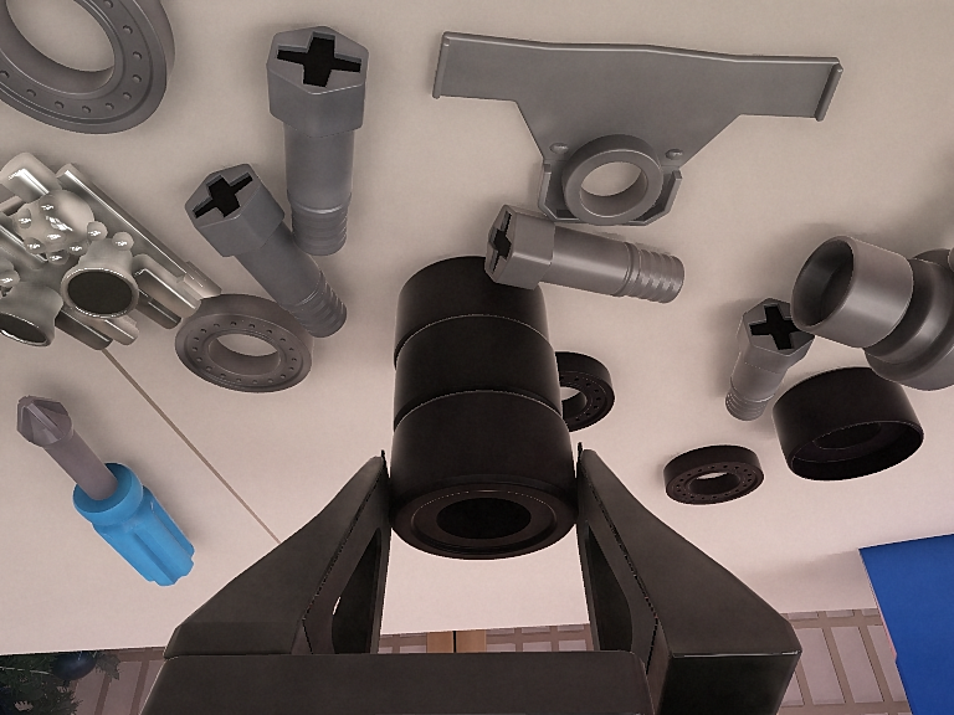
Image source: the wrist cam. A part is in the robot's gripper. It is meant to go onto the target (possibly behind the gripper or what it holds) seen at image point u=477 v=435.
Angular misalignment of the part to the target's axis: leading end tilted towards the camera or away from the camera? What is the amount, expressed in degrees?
Away, 2°
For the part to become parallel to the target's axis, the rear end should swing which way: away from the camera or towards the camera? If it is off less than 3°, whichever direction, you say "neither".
neither
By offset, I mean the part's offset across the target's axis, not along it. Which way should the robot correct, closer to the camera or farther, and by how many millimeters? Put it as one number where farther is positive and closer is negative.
+3.7 mm
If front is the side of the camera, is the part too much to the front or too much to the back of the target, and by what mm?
Too much to the front, 3.7 mm.
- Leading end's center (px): (481, 440)
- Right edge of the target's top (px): (561, 433)
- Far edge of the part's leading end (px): (482, 482)
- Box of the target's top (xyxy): [395, 389, 561, 474]
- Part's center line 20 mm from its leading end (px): (483, 512)
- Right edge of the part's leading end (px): (569, 437)
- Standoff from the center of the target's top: 3.4 mm
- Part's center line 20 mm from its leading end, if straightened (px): (483, 513)
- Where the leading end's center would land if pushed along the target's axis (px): (480, 428)
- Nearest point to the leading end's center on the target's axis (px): (478, 447)
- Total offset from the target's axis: 3.8 mm
